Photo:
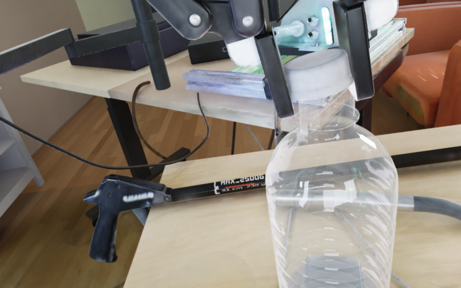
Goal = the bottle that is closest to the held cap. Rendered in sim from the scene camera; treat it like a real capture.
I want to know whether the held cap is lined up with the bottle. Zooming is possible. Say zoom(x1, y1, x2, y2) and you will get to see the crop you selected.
zoom(220, 30, 370, 180)
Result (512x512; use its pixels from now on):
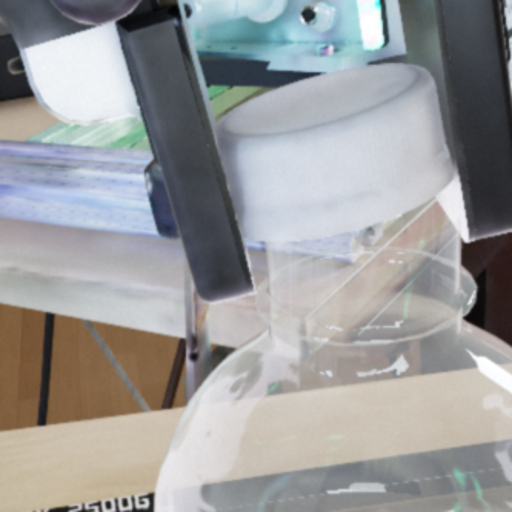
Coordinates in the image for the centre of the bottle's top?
(362, 284)
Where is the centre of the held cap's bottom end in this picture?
(336, 194)
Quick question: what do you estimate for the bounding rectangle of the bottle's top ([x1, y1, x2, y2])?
[254, 241, 476, 333]
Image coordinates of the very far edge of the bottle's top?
(359, 241)
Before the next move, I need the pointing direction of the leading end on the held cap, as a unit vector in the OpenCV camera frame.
[0.31, 0.86, 0.40]
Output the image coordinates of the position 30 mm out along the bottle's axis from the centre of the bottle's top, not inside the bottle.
(355, 49)
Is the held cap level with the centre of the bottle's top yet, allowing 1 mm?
no
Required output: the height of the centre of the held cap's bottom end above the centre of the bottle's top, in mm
12.4 mm
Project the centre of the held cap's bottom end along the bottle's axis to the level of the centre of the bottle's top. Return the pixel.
(340, 285)
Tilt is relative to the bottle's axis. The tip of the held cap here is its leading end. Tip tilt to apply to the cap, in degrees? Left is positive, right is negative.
+9°
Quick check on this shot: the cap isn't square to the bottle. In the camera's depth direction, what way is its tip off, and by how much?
Toward the camera, 2°
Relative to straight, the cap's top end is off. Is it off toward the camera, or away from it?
away
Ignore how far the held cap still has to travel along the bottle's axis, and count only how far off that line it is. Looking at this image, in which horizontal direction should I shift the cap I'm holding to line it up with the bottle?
To the right.
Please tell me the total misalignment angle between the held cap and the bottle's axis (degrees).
9°
